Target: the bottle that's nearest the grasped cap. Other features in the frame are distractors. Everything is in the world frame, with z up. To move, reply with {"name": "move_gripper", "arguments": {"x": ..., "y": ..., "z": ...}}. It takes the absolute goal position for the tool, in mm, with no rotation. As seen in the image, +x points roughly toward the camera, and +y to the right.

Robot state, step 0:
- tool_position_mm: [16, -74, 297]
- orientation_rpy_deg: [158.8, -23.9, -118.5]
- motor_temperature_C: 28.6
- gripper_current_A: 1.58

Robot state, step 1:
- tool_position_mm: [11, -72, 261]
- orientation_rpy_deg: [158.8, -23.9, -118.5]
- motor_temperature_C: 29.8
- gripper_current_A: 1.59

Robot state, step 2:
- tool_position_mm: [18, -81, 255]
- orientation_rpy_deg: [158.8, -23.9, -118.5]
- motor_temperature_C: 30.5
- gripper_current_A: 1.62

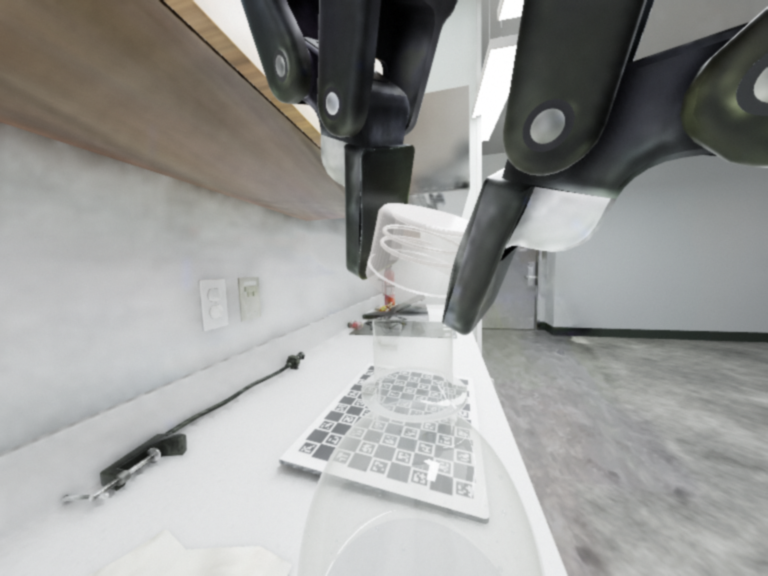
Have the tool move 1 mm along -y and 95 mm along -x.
{"name": "move_gripper", "arguments": {"x": -77, "y": -82, "z": 255}}
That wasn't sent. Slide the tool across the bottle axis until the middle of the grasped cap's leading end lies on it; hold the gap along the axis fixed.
{"name": "move_gripper", "arguments": {"x": 21, "y": -83, "z": 255}}
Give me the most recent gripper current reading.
1.62 A
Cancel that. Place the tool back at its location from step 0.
{"name": "move_gripper", "arguments": {"x": 16, "y": -74, "z": 297}}
